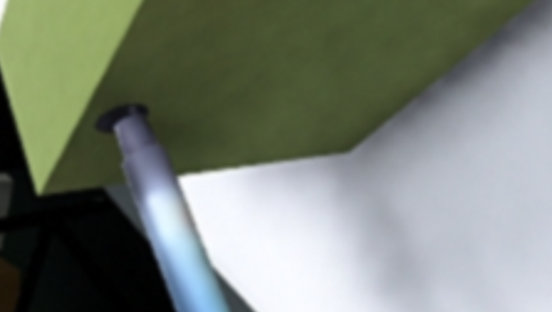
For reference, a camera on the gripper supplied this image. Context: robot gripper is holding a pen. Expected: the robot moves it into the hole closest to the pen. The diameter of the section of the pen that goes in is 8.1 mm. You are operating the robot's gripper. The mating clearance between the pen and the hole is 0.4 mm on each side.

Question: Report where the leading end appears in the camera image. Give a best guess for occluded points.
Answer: (130,122)

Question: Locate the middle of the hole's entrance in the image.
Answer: (122,118)

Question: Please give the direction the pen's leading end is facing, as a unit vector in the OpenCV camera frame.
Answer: [-0.35, -0.92, 0.16]

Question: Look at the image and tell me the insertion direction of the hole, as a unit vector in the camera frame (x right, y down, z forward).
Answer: [-0.30, -0.93, 0.21]

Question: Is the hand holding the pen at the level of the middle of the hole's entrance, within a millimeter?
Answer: No

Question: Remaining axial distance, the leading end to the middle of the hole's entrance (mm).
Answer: 3.2 mm

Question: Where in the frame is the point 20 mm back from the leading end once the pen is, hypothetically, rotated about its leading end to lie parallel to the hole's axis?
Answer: (166,229)

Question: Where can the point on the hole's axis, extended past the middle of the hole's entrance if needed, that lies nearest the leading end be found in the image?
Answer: (127,134)

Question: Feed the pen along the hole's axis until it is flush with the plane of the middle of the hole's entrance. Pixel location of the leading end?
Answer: (125,105)

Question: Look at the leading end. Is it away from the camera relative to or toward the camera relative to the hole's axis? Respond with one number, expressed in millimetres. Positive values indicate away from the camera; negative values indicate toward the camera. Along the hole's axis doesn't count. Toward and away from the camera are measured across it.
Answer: -4.4

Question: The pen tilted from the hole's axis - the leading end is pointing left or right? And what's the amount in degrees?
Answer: 2.6° left

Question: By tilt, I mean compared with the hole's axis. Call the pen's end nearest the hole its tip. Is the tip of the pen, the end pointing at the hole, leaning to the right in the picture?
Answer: No
